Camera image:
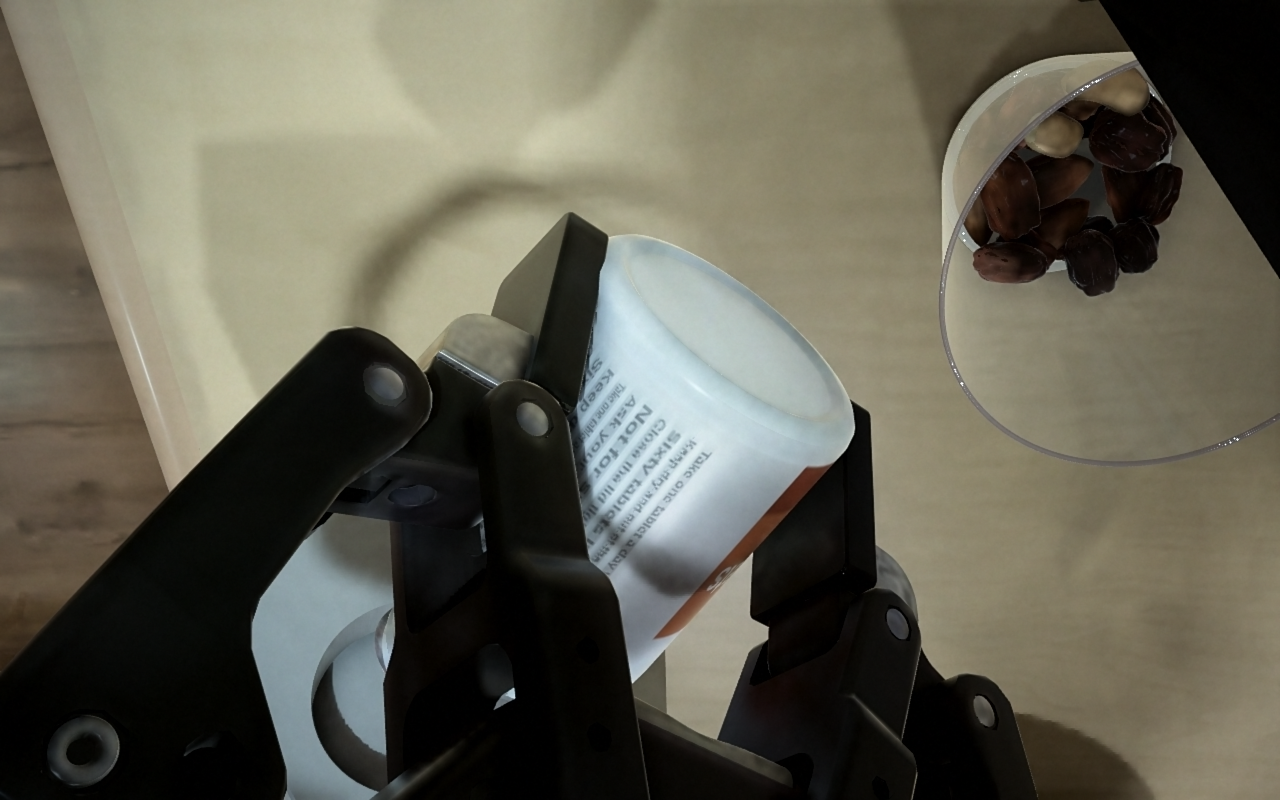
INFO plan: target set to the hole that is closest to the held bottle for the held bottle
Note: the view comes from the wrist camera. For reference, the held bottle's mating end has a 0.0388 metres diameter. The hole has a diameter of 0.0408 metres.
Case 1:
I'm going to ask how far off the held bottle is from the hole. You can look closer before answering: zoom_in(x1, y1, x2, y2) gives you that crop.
zoom_in(90, 100, 790, 800)
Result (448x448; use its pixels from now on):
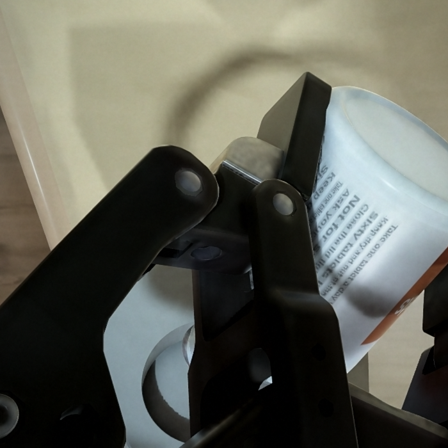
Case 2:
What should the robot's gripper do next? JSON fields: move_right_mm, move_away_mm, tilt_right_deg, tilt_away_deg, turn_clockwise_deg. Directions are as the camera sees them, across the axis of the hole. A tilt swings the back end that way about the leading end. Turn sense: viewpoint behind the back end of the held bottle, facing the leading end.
{"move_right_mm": -8.2, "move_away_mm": 0.0, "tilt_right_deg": -15, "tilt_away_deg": -26, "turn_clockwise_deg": 0}
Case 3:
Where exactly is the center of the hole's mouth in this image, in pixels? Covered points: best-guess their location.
[207, 379]
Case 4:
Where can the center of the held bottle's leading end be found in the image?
[240, 364]
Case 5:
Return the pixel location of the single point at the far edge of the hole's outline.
[226, 322]
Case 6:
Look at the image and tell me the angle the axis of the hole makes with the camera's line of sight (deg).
19
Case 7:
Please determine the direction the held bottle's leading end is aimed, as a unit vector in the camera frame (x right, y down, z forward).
[-0.56, 0.72, 0.41]
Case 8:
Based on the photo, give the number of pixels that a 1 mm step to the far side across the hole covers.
3.1
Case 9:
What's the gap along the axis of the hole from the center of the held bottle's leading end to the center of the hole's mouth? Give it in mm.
20.7 mm
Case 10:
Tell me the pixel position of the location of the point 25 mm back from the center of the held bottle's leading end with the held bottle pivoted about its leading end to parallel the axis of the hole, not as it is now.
[252, 333]
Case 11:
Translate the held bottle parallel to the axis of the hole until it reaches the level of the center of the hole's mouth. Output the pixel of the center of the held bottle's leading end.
[232, 386]
